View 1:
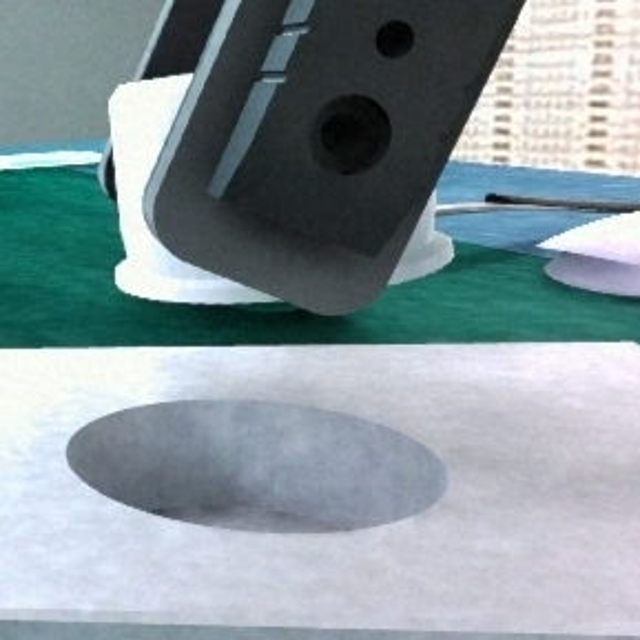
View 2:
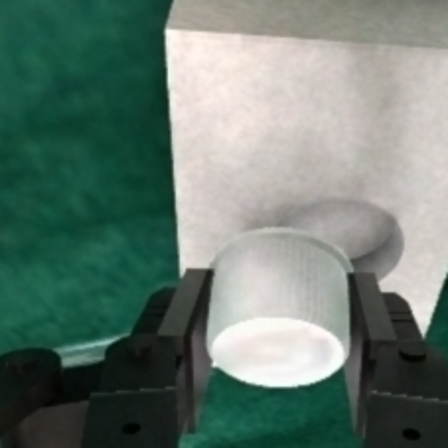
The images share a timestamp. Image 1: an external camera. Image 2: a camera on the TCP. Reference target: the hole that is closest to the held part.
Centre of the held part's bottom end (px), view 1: (275, 266)
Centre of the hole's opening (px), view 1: (246, 455)
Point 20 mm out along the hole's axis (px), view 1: (249, 258)
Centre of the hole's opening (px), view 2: (336, 248)
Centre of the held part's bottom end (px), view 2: (280, 275)
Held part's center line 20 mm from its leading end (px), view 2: (278, 346)
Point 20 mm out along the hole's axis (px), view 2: (340, 305)
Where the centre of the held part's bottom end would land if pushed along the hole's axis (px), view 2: (281, 229)
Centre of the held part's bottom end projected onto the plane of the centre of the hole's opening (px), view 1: (272, 406)
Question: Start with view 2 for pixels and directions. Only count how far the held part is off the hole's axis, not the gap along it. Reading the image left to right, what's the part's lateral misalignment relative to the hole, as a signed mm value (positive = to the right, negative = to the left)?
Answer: -14.2 mm
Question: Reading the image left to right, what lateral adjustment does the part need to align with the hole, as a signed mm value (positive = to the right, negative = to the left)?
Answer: +14.2 mm
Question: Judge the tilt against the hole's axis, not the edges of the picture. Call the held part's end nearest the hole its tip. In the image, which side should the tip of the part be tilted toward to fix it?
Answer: Left
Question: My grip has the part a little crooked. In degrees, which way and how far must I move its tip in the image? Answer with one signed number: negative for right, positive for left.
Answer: 2°
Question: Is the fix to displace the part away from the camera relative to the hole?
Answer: Yes
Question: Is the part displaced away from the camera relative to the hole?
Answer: No
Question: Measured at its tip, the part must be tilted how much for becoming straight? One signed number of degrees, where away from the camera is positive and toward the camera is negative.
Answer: +6°
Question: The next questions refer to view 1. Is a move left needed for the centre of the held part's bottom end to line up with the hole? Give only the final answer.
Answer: Yes
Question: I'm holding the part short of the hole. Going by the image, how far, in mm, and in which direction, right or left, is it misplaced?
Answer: 2.5 mm, right
